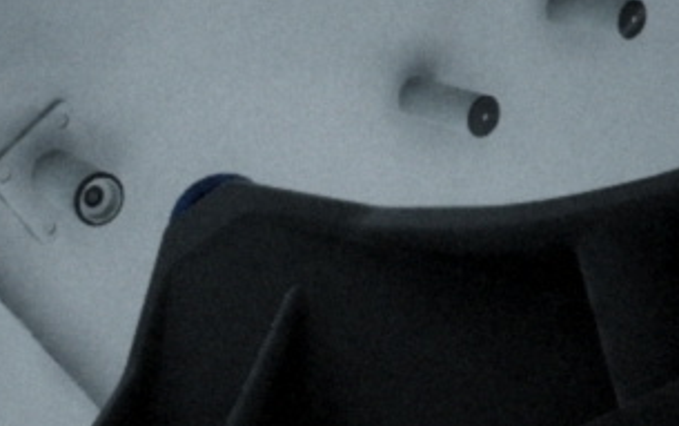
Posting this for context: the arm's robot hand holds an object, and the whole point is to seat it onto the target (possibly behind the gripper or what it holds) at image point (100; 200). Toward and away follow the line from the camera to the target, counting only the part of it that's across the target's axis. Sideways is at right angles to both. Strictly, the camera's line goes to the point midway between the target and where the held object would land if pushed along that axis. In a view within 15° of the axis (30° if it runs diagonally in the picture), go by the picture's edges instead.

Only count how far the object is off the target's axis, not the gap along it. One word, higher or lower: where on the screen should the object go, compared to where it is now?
lower
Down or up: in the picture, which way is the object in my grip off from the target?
up
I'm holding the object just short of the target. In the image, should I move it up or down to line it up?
down
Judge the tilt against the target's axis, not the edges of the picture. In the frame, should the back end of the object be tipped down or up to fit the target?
up
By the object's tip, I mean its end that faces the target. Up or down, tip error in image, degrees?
Up 11°
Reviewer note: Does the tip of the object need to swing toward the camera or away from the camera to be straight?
The tip needs to swing 10° toward the camera.
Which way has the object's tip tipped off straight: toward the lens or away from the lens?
Away from the lens, by 10°.
